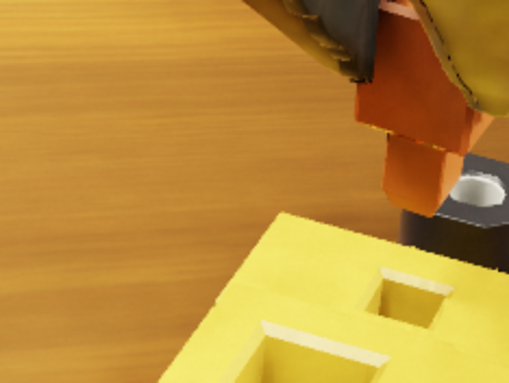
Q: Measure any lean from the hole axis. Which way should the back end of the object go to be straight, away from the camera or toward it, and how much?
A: Away from the camera, 3 degrees.

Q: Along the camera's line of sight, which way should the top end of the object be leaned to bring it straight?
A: Away from the camera

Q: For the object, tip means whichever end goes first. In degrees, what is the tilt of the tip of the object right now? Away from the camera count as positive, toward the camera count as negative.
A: +3°

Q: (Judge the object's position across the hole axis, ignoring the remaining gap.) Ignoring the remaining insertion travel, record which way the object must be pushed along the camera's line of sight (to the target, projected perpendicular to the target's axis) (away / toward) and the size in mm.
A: Toward, 6 mm
